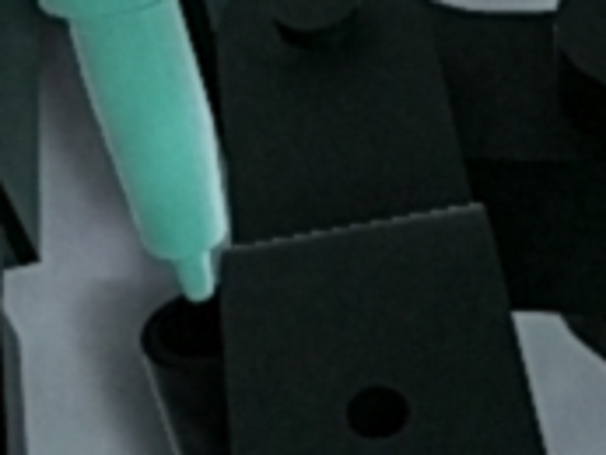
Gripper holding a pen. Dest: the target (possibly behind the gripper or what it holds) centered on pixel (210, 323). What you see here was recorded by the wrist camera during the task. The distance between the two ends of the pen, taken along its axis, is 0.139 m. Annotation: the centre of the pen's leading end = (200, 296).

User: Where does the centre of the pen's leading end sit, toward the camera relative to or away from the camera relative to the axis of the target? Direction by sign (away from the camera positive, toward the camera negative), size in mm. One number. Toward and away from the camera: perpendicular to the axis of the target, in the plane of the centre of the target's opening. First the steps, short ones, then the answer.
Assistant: Leading end at (200, 296), target at (210, 323)
Gap along the axis ≈ 2.4 mm
Pushed straight in, it lands at (205, 314)
Its miss has a component of 10.1 px away from the camera
Scale that way ≈ 4.93 px/mm
Offset = 10.1 / 4.93 = 2.0 mm
Final answer: +2.0

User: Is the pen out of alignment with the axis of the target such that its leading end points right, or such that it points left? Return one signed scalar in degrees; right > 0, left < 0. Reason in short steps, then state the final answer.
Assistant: Leading end at (200, 296)
30 mm back along its center line: (139, 48)
If it were straight, that would be at (137, 47)
The difference has a component of 1.8 px right
At about 10.18 px/mm, that's 1.8 / 10.18 = 0.2 mm
Its back end leans asin(0.2 / 30) = 0° that way
Final answer: 0

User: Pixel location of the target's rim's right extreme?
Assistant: (264, 310)

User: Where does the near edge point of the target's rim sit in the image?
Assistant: (218, 354)

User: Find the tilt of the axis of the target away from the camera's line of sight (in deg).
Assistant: 57

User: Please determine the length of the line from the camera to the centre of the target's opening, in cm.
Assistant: 14.4 cm

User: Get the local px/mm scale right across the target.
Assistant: 9.1
